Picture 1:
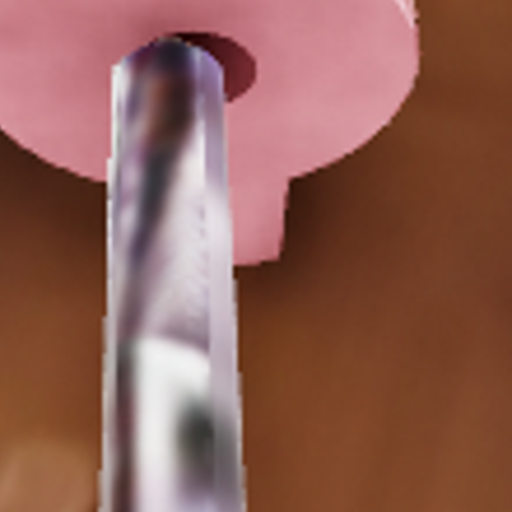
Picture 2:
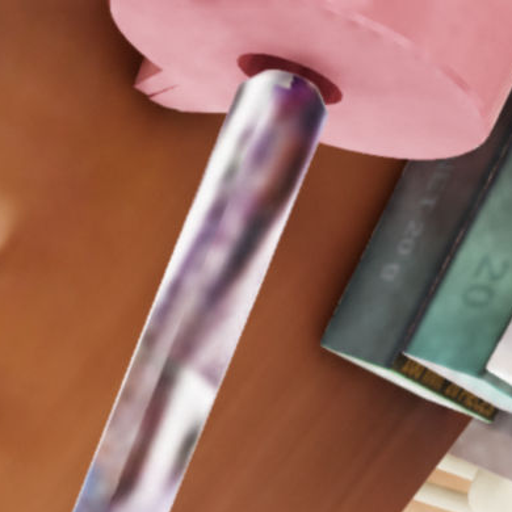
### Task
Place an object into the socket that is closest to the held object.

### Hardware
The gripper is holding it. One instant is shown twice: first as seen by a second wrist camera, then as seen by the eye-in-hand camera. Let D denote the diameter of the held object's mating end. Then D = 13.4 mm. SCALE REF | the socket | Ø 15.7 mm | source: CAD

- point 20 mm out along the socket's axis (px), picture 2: (230, 219)
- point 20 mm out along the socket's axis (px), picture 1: (193, 211)
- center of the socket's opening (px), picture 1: (192, 72)

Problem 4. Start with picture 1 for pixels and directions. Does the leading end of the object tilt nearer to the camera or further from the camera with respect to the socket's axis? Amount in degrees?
further, 1°

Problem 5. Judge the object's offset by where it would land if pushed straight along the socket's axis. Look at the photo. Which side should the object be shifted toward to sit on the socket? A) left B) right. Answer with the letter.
B
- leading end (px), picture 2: (290, 82)
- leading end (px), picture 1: (168, 61)

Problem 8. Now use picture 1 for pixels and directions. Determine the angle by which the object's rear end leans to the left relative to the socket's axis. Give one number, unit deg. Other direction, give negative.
-1

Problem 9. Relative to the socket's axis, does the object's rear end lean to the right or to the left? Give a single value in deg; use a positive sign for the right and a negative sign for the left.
1
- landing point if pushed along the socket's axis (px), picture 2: (296, 69)
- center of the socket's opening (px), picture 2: (289, 80)

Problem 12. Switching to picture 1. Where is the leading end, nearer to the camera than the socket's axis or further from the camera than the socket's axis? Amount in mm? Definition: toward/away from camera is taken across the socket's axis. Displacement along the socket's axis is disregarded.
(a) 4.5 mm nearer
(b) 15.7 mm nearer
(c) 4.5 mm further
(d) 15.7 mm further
a

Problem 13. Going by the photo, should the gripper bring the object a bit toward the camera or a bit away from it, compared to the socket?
A bit away from the camera, 4.5 mm.
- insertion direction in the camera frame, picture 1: [-0.01, -0.76, 0.65]
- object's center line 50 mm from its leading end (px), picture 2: (154, 426)
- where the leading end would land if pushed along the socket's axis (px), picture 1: (168, 49)

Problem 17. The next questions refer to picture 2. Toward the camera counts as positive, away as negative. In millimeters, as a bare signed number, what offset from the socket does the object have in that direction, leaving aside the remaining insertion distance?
5.4

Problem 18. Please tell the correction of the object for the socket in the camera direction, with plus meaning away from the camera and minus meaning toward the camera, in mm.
+5.4 mm
